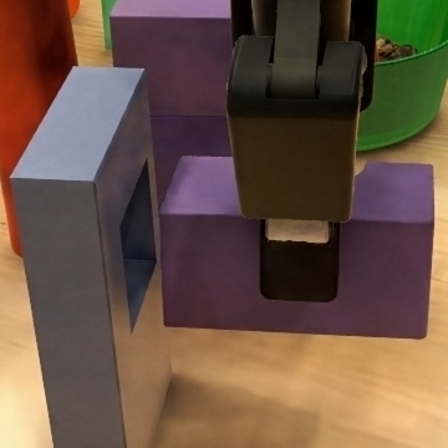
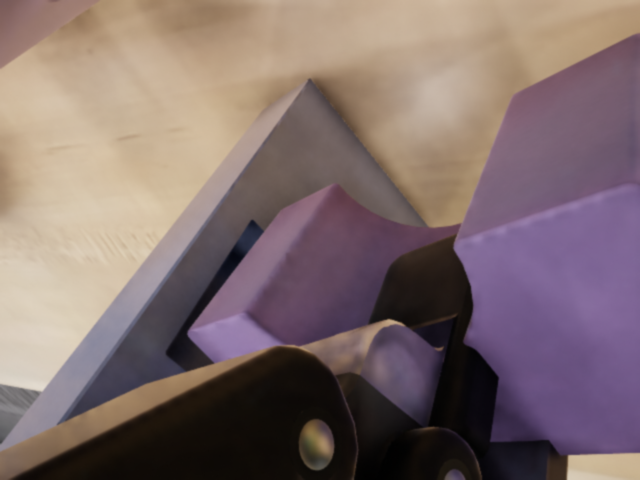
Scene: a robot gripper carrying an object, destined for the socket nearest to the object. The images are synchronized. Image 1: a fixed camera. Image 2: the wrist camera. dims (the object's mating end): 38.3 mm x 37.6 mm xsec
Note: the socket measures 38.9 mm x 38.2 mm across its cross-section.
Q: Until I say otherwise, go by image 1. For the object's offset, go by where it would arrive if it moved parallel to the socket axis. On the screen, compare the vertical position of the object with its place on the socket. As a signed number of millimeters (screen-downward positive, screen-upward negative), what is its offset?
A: -2 mm

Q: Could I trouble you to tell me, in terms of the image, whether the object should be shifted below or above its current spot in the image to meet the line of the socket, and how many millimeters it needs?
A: Below, 2 mm

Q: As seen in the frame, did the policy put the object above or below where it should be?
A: Above
